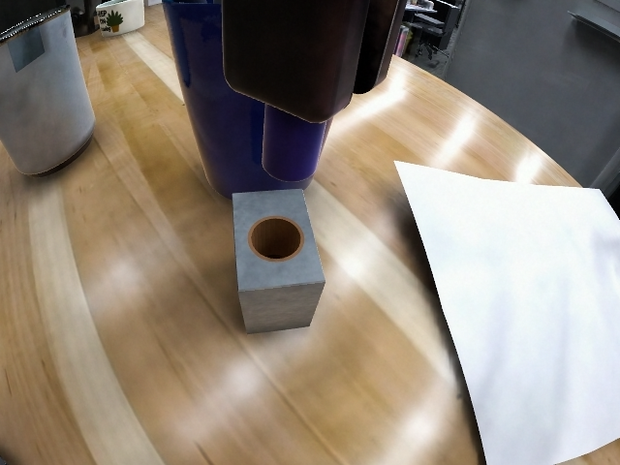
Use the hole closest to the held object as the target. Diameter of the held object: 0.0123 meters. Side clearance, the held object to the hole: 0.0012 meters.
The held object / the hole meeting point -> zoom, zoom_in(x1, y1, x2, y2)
zoom_in(170, 60, 390, 280)
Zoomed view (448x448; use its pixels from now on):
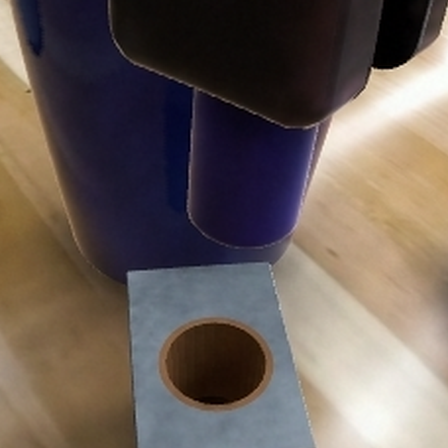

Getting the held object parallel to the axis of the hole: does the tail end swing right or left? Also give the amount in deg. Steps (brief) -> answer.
Bottom at (242, 213)
10 mm back along its center line: (252, 138)
If it were straight, that would be at (250, 138)
The difference has a component of 2.5 px right
At about 9.93 px/mm, that's 2.5 / 9.93 = 0.3 mm
Its tail end leans asin(0.3 / 10) = 2° that way, so its bottom points left
So: 2° left

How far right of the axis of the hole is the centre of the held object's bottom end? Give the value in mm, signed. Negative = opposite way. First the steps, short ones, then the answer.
Bottom at (242, 213), hole at (216, 361)
Gap along the axis ≈ 28.7 mm
Pushed straight in, it lands at (229, 364)
Its miss has a component of 13.8 px right
Scale that way ≈ 6.78 px/mm
Offset = 13.8 / 6.78 = 2.0 mm
So: 2.0

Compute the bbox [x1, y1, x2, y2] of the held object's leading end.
[188, 180, 297, 251]

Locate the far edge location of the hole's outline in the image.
(219, 322)

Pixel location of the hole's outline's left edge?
(165, 358)

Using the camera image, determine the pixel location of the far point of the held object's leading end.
(245, 180)

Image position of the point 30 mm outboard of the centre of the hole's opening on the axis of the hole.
(225, 201)

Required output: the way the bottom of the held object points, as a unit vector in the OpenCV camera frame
[-0.15, 0.60, 0.78]

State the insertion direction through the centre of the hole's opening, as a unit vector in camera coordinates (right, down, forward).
[-0.12, 0.60, 0.79]
